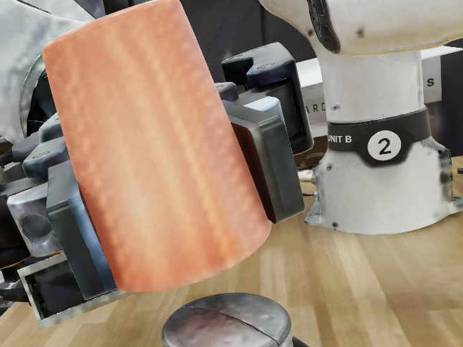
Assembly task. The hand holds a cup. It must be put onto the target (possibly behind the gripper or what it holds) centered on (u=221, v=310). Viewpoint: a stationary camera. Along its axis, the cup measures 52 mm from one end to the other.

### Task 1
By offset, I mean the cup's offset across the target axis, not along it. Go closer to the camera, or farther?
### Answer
Closer.
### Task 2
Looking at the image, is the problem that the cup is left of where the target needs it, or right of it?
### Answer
It's left of it.
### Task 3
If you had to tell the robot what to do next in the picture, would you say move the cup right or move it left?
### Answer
I'd say move it right.
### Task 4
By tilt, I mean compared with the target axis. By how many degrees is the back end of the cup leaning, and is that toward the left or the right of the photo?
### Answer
7.8°, toward the left.
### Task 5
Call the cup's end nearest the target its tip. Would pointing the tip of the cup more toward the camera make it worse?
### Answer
No
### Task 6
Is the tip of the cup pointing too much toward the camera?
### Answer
No
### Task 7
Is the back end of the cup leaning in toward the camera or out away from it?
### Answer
toward
